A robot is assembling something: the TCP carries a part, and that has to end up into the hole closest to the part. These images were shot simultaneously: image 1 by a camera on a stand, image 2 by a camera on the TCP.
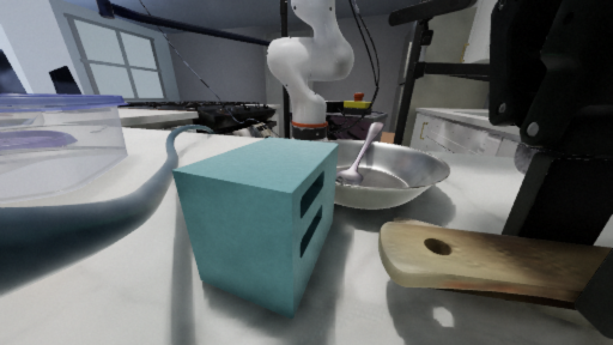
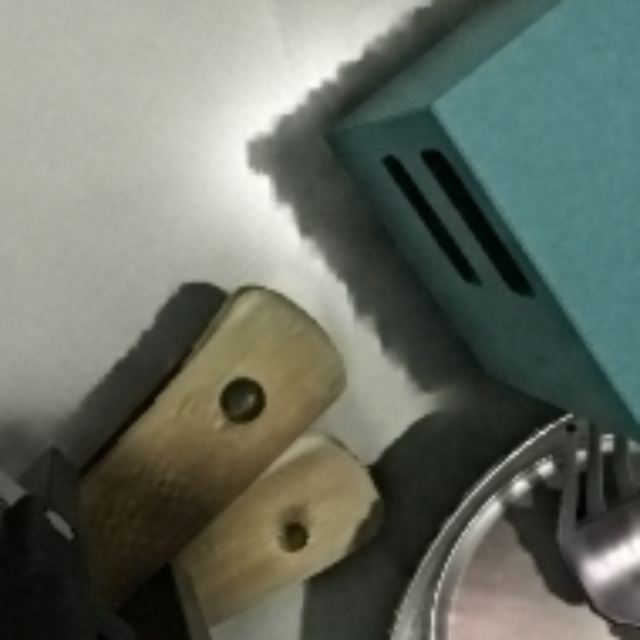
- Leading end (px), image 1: (379, 247)
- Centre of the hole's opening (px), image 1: (312, 227)
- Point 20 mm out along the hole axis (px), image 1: (363, 240)
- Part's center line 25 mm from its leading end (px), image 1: (454, 257)
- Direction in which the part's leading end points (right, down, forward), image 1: [-0.98, -0.06, 0.21]
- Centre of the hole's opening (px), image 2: (431, 221)
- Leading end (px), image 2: (311, 318)
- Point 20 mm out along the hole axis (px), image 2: (338, 293)
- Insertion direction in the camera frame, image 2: [0.78, -0.62, -0.09]
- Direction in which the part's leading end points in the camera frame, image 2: [0.69, -0.72, -0.08]
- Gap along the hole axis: 2.60 cm
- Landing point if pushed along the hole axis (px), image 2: (429, 226)
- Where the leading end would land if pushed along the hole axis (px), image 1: (313, 230)
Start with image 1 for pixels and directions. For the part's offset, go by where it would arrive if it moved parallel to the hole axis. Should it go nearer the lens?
Yes
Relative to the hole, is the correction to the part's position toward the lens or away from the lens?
Toward the lens
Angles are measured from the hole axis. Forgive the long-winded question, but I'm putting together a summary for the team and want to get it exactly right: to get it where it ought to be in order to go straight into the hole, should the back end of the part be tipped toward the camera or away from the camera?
Toward
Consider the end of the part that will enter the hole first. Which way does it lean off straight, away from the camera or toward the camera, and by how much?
Toward the camera, 5°
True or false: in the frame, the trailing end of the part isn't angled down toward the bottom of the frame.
True
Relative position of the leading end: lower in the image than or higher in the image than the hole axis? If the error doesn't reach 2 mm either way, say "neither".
neither
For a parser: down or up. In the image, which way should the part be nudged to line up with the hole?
up
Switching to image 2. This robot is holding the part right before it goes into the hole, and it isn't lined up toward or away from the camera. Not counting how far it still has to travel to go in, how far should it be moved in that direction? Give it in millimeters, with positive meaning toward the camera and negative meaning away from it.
+2.7 mm
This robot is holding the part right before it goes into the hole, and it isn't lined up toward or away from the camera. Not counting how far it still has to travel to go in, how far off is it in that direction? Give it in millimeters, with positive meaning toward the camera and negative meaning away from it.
-2.7 mm
